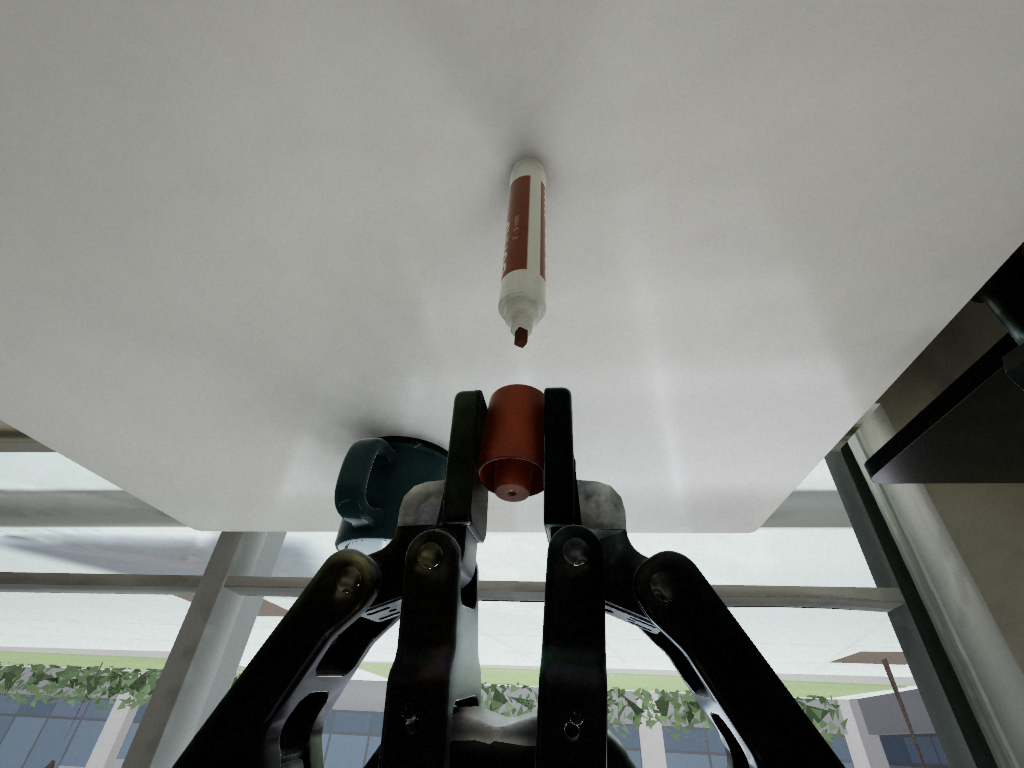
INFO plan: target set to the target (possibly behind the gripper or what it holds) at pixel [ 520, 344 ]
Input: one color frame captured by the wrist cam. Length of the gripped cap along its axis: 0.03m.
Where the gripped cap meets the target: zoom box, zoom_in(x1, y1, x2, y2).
zoom_in(390, 270, 620, 500)
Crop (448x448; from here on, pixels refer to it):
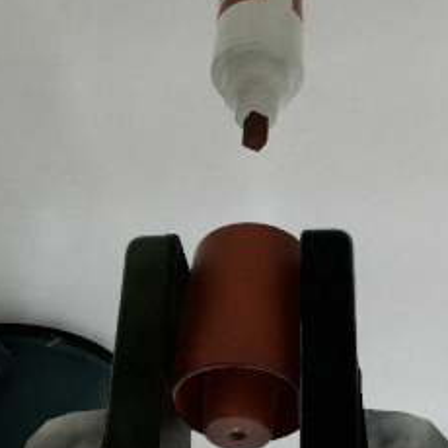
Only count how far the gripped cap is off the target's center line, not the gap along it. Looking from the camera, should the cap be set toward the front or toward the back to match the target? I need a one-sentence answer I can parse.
It should be set toward the back.
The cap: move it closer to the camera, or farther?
Farther
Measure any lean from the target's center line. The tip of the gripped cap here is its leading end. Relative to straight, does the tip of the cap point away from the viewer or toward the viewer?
away
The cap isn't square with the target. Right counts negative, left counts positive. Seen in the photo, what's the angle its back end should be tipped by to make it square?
-2°
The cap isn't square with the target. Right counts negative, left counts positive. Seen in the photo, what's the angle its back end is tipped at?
2°
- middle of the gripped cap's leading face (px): [252, 262]
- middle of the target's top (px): [254, 144]
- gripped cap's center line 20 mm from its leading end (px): [242, 370]
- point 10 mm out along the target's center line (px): [252, 187]
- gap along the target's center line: 2.91 cm
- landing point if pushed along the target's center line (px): [258, 124]
